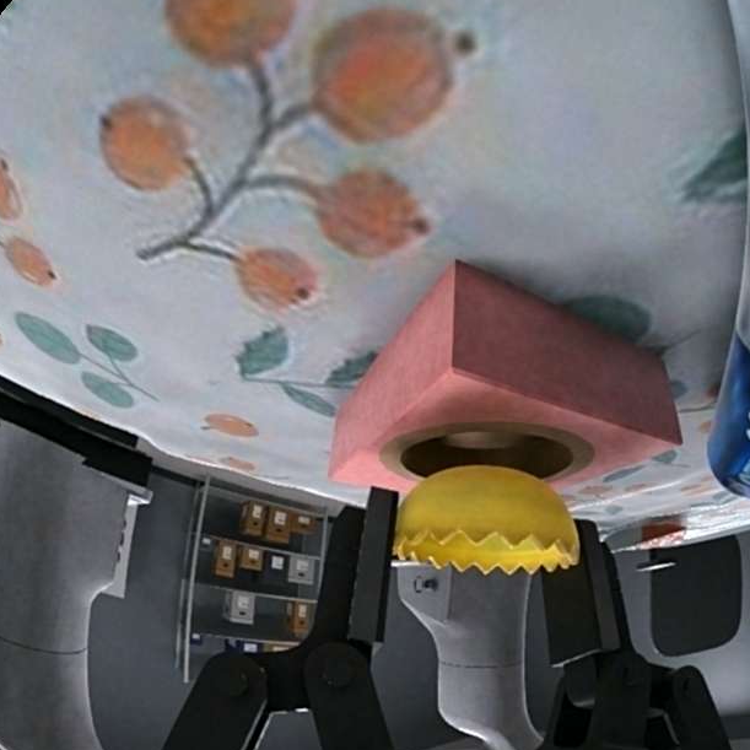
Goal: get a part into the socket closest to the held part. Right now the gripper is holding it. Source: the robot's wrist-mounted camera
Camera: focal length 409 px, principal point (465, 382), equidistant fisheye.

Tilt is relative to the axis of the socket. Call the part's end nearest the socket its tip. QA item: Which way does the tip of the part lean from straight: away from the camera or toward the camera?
The tip leans 4° away from the camera.

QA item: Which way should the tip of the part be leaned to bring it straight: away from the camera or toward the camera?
The tip should be leaned 4° toward the camera.

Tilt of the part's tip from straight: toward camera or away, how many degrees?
Away, 4°

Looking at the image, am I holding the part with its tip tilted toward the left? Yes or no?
No

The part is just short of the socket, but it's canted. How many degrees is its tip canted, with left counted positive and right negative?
-4°
